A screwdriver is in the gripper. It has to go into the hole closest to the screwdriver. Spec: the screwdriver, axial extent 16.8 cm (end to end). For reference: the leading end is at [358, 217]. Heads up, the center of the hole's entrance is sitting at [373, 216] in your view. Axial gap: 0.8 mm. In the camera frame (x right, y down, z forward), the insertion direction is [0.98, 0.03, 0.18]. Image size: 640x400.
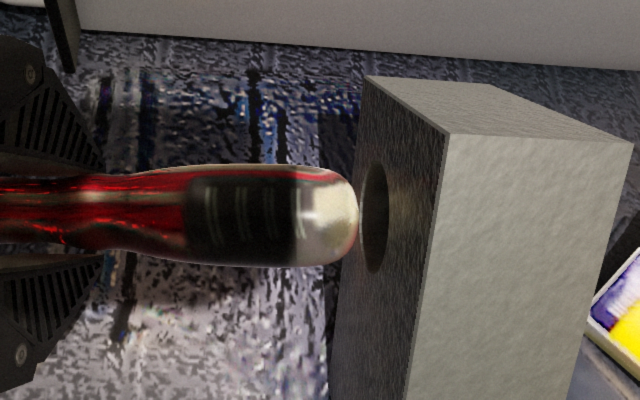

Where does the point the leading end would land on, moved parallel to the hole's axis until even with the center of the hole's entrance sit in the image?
[361, 217]

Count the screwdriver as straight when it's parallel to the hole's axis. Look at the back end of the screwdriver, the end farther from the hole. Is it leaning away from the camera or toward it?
Away

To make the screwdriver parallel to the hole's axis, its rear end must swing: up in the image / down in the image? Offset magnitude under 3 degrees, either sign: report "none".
none

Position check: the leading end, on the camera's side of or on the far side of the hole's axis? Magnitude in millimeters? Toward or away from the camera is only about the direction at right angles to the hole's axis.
Far side, 13.2 mm

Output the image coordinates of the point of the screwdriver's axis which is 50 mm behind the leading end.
[197, 215]
